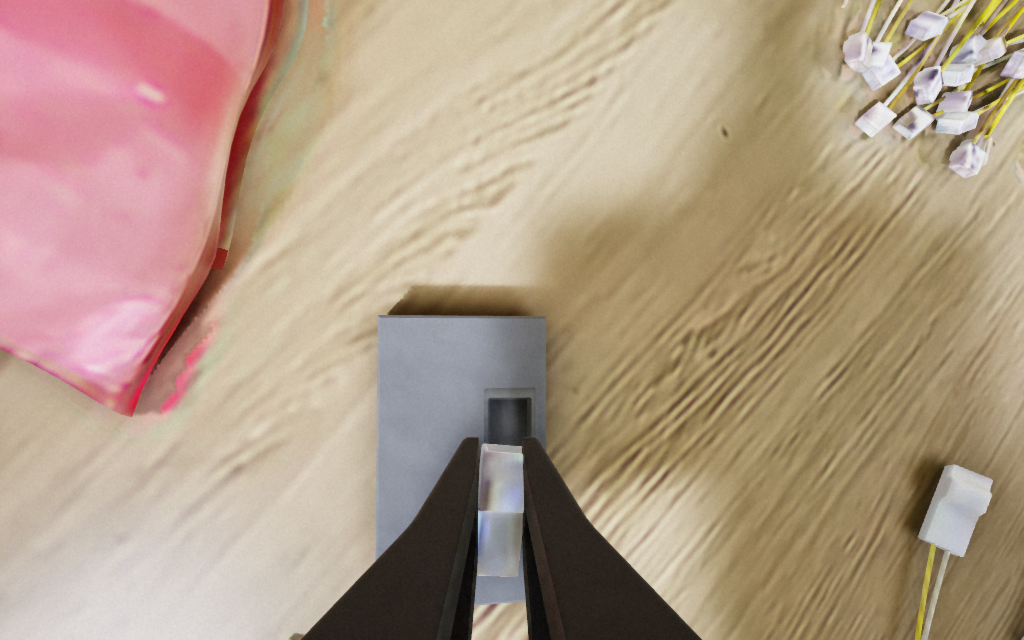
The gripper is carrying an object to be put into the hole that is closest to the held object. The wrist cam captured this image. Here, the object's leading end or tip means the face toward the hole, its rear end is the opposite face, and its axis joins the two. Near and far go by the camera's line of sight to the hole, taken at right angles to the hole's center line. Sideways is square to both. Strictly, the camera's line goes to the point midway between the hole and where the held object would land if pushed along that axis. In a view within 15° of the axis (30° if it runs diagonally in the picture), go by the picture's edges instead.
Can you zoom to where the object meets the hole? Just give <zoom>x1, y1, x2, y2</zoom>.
<zoom>360, 350, 630, 620</zoom>
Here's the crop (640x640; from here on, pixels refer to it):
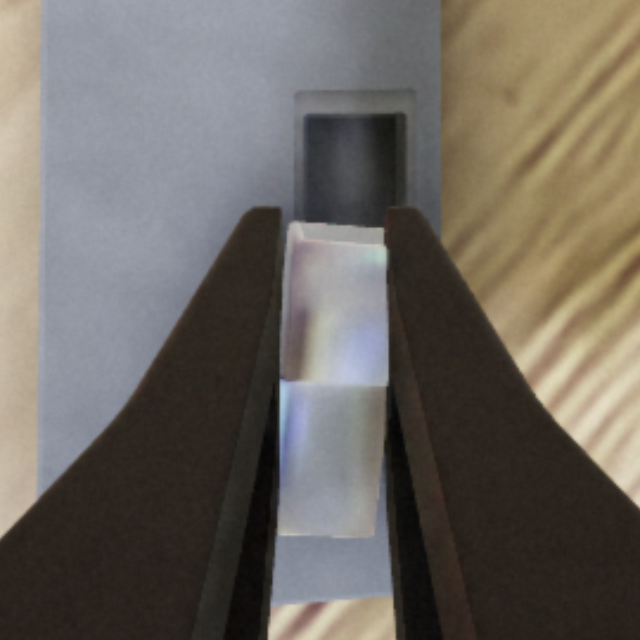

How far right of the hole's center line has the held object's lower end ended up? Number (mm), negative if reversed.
-8.3

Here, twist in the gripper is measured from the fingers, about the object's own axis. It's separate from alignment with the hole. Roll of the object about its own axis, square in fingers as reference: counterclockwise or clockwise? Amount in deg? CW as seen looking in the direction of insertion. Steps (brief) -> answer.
Across its leading end, its midline runs from [273, 358] to [378, 365]
Square in the fingers, that would run from [272, 364] to [378, 359]
So it's rolled about 6° clockwise
Answer: clockwise, 6°

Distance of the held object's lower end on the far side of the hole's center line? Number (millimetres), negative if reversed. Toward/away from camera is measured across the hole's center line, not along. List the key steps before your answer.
Leading end at [326, 362], hole at [355, 238]
Gap along the axis ≈ 16.3 mm
Pushed straight in, it lands at [306, 311]
Its miss has a component of 39.0 px away from the camera
Scale that way ≈ 9.11 px/mm
Offset = 39.0 / 9.11 = 4.3 mm
Answer: 4.3

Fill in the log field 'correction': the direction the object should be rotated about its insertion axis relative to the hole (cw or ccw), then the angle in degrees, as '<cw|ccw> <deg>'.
ccw 6

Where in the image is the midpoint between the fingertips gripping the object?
[333, 256]

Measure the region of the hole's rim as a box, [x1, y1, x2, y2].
[303, 112, 406, 368]

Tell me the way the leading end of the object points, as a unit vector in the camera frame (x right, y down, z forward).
[-0.13, 0.01, 0.99]

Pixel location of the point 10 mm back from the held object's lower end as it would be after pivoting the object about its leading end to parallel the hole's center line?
[341, 401]
